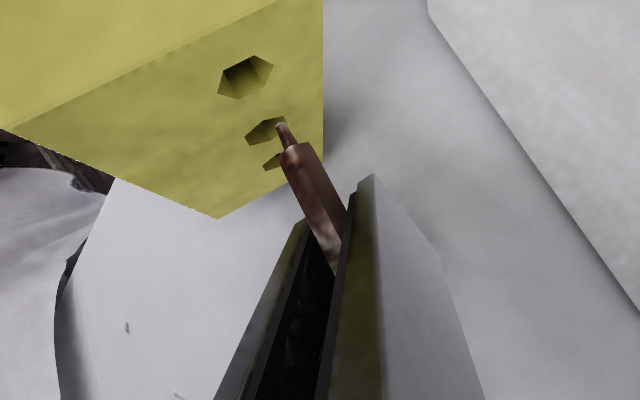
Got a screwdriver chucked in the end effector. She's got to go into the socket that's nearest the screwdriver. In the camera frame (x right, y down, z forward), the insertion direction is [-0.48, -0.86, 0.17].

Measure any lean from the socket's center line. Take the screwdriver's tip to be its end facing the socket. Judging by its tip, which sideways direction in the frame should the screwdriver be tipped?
Left

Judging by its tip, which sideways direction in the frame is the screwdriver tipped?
Right

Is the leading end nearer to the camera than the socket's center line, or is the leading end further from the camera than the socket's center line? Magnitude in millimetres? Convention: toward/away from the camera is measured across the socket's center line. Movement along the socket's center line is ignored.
3.9 mm nearer

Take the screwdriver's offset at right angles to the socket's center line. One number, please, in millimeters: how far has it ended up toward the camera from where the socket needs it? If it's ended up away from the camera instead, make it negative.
+3.9 mm

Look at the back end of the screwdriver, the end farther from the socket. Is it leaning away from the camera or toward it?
Toward it
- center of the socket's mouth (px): x=267, y=131
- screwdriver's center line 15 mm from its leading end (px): x=311, y=186
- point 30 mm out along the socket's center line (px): x=334, y=252
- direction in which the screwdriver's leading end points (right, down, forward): [-0.44, -0.86, 0.25]
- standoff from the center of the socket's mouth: 1.9 mm
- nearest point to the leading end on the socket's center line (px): x=271, y=138
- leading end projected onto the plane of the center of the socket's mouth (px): x=275, y=117
